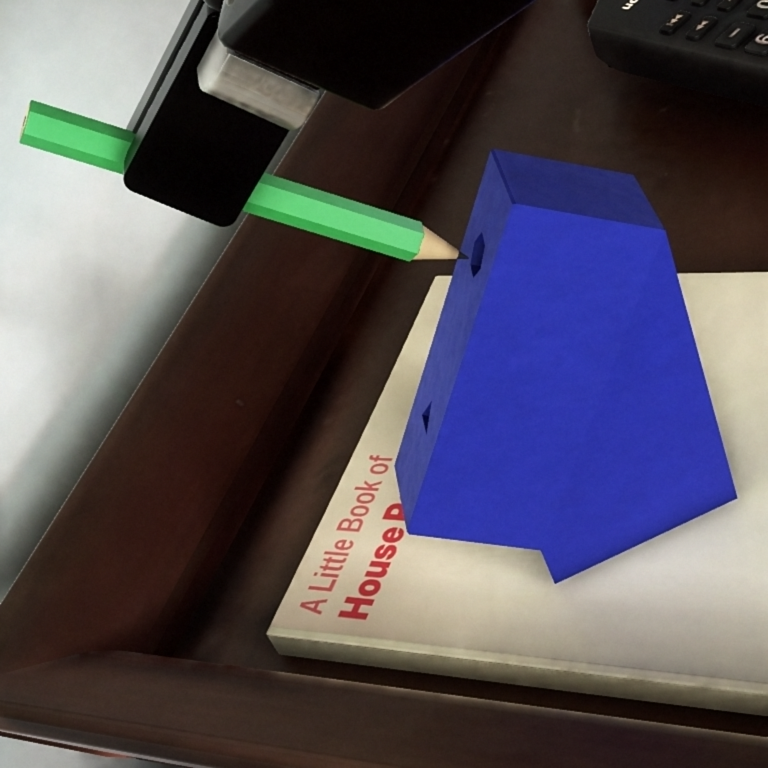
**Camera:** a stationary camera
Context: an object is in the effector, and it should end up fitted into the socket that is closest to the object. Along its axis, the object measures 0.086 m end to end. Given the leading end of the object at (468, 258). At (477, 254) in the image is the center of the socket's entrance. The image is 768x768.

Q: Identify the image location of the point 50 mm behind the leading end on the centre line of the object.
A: (222, 182)
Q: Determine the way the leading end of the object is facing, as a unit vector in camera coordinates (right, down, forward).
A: [0.91, 0.25, 0.33]
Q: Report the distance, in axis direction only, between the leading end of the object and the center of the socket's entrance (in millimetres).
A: 1 mm
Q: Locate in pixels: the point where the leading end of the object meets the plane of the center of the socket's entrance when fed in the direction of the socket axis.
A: (474, 259)
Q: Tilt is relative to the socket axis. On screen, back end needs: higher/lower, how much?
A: Lower, 7°
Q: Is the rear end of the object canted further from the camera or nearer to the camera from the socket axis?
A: nearer
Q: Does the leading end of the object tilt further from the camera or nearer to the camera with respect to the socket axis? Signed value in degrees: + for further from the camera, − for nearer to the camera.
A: +6
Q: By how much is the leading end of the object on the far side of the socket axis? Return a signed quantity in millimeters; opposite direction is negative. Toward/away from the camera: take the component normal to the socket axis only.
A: +2
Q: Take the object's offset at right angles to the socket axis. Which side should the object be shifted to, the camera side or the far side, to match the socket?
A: The camera side, 2 mm.
